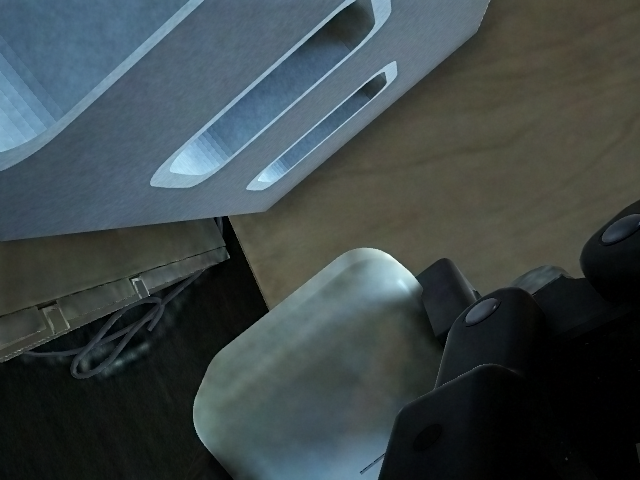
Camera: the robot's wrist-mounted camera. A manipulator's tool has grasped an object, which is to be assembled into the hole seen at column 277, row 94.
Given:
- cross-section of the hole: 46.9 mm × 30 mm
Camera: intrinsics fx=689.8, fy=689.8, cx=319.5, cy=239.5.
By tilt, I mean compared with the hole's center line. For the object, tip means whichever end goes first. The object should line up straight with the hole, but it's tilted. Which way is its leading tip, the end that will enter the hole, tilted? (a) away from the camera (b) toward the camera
b
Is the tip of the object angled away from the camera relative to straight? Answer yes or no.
no
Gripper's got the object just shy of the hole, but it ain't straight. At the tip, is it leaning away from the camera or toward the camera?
Toward
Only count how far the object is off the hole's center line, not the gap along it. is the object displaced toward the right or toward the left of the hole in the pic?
toward the left
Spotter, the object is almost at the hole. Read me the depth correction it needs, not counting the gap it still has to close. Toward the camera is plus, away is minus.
-4 mm
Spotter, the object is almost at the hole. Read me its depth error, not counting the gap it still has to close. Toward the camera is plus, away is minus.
+4 mm
